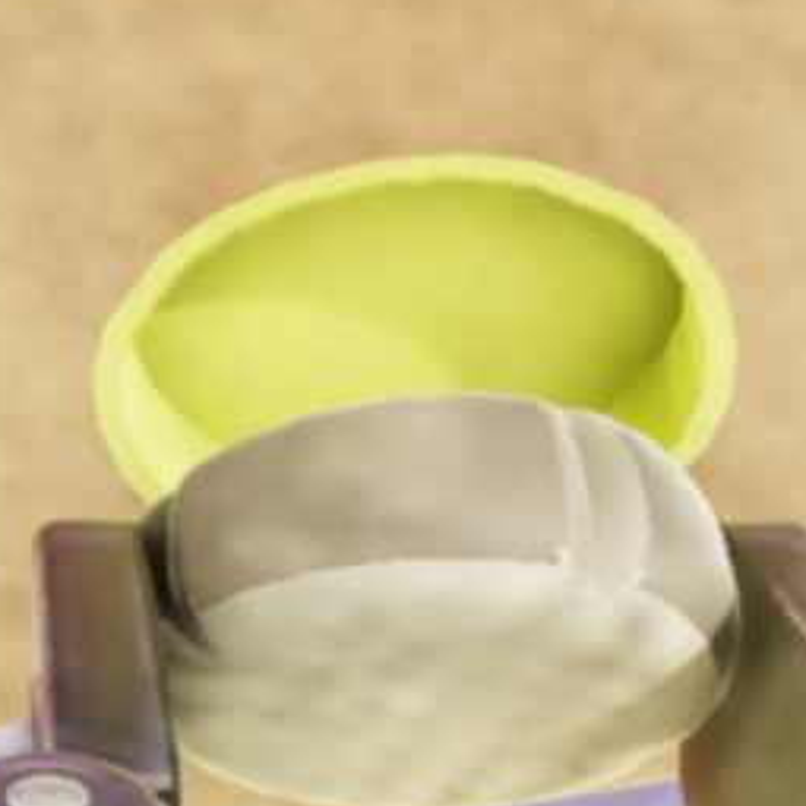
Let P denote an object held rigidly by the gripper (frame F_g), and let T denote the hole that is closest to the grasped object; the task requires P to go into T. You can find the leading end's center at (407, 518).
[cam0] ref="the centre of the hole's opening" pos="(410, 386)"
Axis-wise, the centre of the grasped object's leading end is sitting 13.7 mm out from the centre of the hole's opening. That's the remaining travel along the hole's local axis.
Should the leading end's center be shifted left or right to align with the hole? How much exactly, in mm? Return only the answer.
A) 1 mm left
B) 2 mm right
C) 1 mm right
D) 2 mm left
C
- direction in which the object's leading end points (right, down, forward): [0.00, -0.82, 0.58]
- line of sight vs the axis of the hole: 41°
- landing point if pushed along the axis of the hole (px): (396, 388)
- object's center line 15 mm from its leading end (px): (428, 708)
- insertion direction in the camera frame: [0.06, -0.68, 0.73]

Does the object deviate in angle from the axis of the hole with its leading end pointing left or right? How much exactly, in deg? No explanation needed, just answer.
left, 1°

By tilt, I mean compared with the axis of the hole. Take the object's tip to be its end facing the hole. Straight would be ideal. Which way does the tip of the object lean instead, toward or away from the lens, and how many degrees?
Toward the lens, 12°
